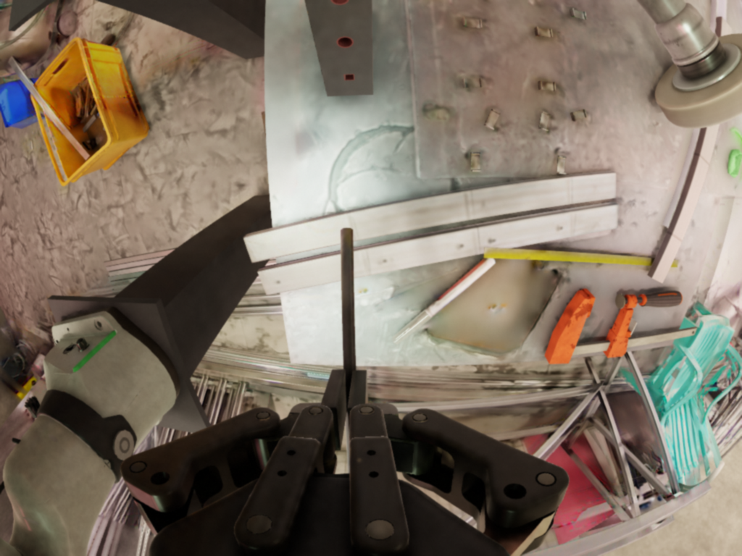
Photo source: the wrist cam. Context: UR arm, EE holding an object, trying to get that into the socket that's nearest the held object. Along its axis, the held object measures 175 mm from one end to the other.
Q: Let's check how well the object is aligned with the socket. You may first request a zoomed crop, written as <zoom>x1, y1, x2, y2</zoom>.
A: <zoom>110, 0, 530, 420</zoom>
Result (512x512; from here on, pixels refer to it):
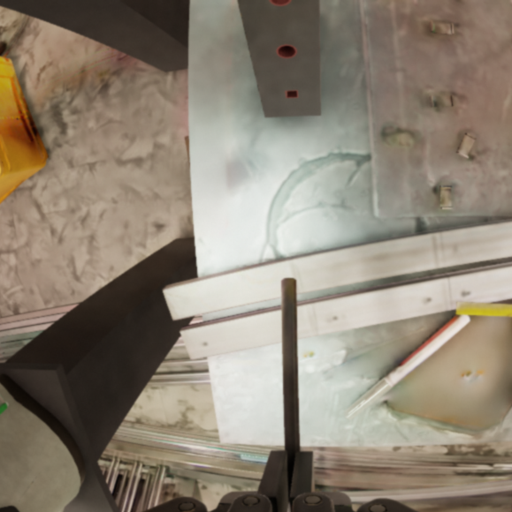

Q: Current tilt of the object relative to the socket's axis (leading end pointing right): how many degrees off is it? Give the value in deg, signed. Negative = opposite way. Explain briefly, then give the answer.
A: Leading end at [288, 278]
50 mm back along its center line: [291, 406]
If it were straight, that would be at [289, 407]
The difference has a component of 1.6 px right
At about 2.59 px/mm, that's 1.6 / 2.59 = 0.6 mm
Its back end leans asin(0.6 / 50) = 1° that way, so its leading end points left
So: -1

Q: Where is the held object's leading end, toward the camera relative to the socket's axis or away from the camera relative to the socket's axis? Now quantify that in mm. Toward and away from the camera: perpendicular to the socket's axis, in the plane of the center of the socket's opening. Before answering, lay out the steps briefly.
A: Leading end at [288, 278], socket at [286, 51]
Gap along the axis ≈ 112.2 mm
Pushed straight in, it lands at [292, 61]
Its miss has a component of 10.1 px away from the camera
Scale that way ≈ 1.33 px/mm
Offset = 10.1 / 1.33 = 7.6 mm
So: 7.6 mm away

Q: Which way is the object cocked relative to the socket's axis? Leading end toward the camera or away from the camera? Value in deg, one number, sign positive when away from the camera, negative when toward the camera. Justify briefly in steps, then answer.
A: If it were straight, the object would be seen about 77° from end-on
It's seen about 79° from end-on
Its back end leans 79 - 77 = 2° away from the camera, so its leading end points toward the camera
So: -2
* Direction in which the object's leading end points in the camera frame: [-0.02, -1.00, 0.05]
